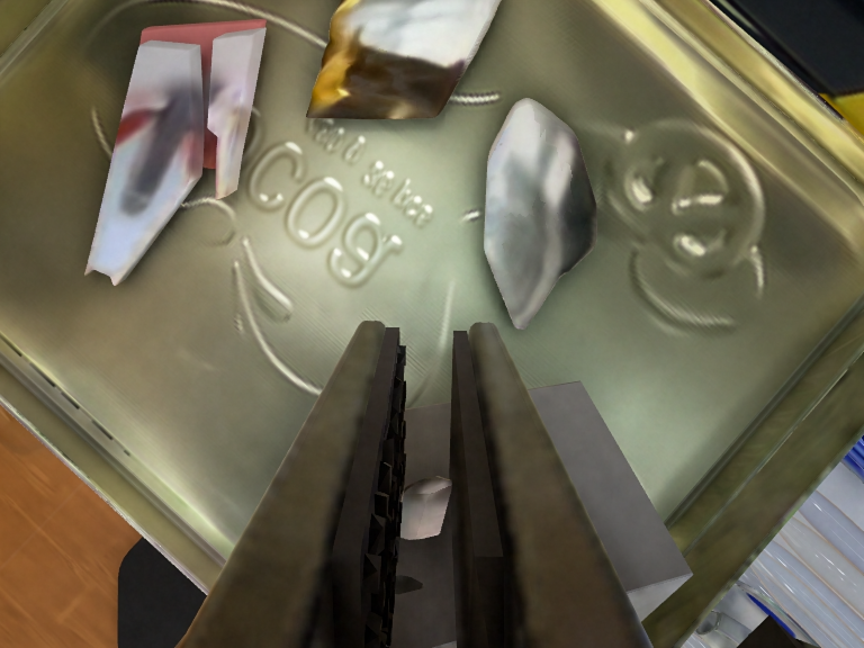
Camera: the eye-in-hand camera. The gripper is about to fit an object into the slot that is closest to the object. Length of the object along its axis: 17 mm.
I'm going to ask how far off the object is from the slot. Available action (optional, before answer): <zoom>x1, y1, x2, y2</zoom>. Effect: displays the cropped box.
<zoom>300, 450, 480, 630</zoom>
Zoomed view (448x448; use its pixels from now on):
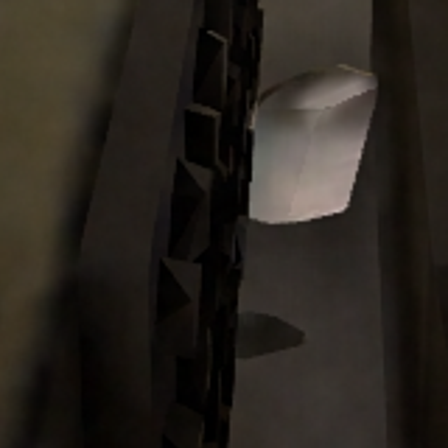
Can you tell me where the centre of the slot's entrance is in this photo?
(246, 335)
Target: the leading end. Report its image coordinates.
(287, 213)
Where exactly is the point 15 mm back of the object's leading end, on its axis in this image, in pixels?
(320, 93)
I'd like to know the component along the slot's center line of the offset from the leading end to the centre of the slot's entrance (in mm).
16 mm
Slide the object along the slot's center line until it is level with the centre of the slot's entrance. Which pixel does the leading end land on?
(260, 316)
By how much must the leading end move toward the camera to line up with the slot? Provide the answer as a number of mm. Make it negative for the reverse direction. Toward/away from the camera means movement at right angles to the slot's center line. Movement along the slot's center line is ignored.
2
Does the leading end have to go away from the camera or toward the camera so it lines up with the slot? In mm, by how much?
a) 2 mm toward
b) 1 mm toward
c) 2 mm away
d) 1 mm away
a
